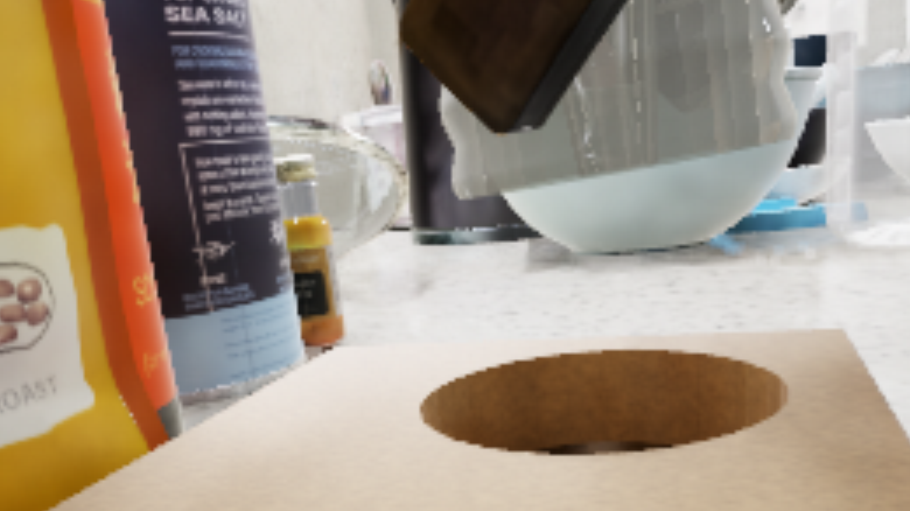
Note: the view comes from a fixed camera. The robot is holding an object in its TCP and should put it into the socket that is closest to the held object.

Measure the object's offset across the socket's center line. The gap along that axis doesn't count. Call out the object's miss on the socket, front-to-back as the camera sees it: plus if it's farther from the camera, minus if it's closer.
+16.1 mm

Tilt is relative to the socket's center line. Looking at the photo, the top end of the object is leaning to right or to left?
left

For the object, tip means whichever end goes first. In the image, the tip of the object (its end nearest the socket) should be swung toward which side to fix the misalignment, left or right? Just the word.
left

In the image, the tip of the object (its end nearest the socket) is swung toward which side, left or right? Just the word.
right

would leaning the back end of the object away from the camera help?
no

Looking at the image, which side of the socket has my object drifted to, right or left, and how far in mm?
Right, 4.5 mm
